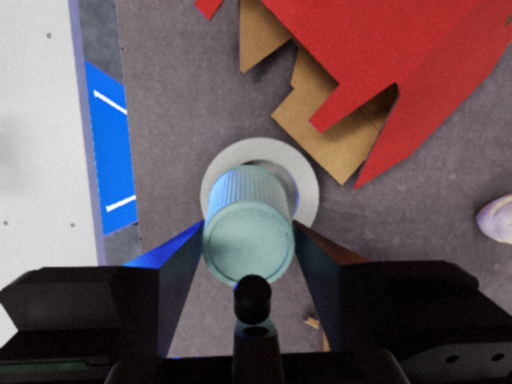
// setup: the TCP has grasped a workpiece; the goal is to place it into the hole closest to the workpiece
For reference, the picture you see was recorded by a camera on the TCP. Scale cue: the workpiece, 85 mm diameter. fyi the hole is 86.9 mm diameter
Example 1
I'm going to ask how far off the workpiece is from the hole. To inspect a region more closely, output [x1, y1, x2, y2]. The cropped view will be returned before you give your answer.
[170, 110, 330, 270]
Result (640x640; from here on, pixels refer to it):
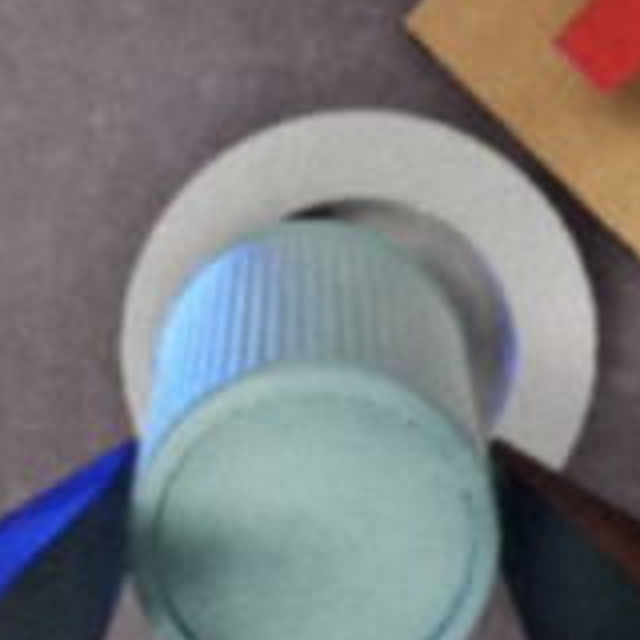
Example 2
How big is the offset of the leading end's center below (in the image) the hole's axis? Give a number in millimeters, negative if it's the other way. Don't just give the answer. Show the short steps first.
Leading end at (312, 376), hole at (361, 353)
Gap along the axis ≈ 5.2 mm
Pushed straight in, it lands at (312, 373)
Its miss has a component of 19.0 px down in the image
Scale that way ≈ 3.53 px/mm
Offset = 19.0 / 3.53 = 5.4 mm
Final answer: 5.4
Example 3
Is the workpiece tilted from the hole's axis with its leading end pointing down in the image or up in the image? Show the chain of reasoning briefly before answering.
Leading end at (312, 376)
50 mm back along its center line: (313, 431)
If it were straight, that would be at (311, 416)
The difference has a component of 14.7 px down in the image
At about 4.62 px/mm, that's 14.7 / 4.62 = 3.2 mm
Its back end leans asin(3.2 / 50) = 4° that way, so its leading end points up in the image
Final answer: Up
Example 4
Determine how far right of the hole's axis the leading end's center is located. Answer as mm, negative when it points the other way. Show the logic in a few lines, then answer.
Leading end at (312, 376), hole at (361, 353)
Gap along the axis ≈ 5.2 mm
Pushed straight in, it lands at (312, 373)
Its miss has a component of 49.4 px left
Scale that way ≈ 3.57 px/mm
Offset = 49.4 / 3.57 = 13.8 mm
Final answer: -13.8
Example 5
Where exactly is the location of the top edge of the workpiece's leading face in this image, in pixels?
(311, 219)
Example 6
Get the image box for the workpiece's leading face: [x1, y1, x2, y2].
[155, 220, 465, 522]
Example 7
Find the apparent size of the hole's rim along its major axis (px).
311 px
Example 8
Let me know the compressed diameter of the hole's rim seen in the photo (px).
305 px
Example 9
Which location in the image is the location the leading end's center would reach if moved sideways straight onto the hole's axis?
(362, 356)
